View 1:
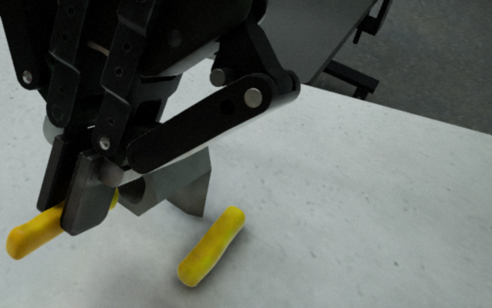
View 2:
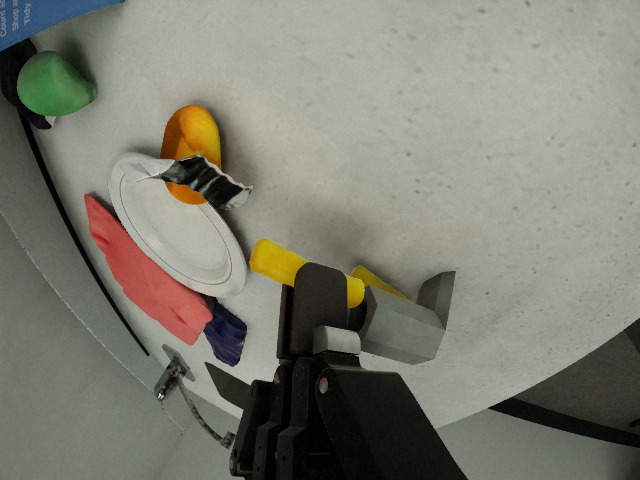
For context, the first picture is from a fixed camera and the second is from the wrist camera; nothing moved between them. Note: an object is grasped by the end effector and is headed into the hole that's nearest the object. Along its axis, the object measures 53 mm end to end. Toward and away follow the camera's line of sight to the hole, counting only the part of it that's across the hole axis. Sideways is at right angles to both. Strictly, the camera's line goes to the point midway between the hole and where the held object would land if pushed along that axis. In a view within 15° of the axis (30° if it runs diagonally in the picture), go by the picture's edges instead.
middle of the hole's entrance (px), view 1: [131, 185]
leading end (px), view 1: [112, 193]
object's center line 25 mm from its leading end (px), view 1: [69, 215]
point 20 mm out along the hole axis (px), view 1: [99, 202]
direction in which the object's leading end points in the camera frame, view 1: [0.48, -0.31, 0.82]
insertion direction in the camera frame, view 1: [0.47, -0.32, 0.82]
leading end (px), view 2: [359, 295]
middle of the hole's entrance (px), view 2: [357, 315]
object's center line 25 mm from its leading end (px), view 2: [313, 276]
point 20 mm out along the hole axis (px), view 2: [320, 302]
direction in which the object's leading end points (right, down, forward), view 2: [0.85, 0.39, 0.34]
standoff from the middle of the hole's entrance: 3.8 mm
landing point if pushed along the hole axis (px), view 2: [366, 298]
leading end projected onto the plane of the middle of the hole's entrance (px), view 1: [117, 190]

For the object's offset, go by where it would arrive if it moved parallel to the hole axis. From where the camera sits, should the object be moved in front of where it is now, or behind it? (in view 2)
behind

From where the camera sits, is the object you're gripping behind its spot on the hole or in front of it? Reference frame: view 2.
In front

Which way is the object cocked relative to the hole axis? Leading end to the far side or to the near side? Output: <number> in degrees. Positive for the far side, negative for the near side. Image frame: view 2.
1.0

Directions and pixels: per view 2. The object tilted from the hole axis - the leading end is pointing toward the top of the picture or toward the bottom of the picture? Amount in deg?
0.0°

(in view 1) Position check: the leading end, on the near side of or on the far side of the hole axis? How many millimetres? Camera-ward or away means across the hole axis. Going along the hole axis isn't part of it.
9.3 mm to the far side

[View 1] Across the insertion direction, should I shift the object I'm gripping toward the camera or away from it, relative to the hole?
I should shift it toward the camera.
